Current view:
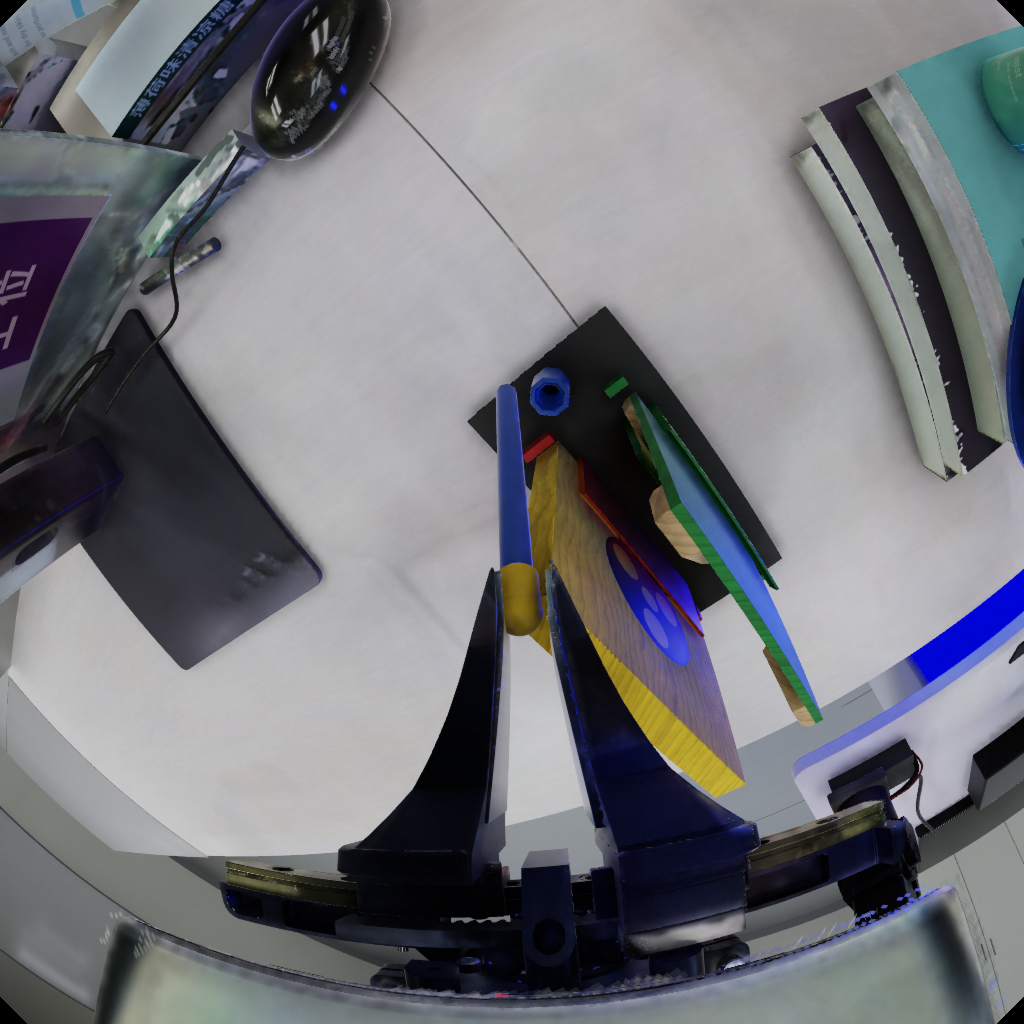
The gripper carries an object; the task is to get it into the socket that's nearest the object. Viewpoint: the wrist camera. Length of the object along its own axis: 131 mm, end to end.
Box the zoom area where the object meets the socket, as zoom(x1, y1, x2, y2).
zoom(390, 290, 580, 480)
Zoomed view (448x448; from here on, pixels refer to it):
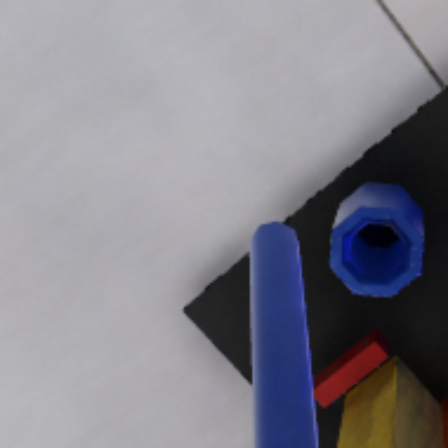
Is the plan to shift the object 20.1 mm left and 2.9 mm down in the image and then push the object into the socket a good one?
No. That move goes the wrong way. Swing the object's rear end 7.9° left and 15.3° up in the image, pivoting on its leading end. Shift the object 20.1 mm right and 2.9 mm down in the image. Then guide it straight in.
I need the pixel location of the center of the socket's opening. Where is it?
(376, 252)
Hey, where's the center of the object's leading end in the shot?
(273, 236)
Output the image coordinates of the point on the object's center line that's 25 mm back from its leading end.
(277, 300)
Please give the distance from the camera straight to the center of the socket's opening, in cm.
22.7 cm
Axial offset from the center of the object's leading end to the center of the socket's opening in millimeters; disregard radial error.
Unclear when looking along the axis: probably 0 to 11 mm. A look from the side would settle it.
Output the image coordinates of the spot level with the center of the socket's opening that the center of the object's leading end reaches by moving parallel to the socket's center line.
(274, 235)
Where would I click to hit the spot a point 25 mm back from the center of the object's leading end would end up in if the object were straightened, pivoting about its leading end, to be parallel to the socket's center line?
(257, 265)
